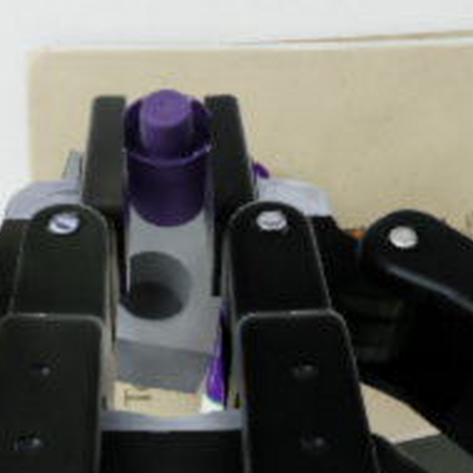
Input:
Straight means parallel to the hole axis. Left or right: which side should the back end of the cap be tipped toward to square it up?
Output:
Right
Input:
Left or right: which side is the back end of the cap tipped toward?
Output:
Left
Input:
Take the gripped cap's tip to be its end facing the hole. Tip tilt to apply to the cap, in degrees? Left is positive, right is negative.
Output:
+6°
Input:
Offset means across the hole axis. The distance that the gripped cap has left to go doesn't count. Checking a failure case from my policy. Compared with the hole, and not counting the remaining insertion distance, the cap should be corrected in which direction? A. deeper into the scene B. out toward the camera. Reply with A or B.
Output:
B
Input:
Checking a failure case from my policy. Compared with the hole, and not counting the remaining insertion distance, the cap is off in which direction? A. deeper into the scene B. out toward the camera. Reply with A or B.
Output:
A
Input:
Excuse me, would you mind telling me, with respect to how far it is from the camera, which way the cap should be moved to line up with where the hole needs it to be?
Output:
Nearer the camera
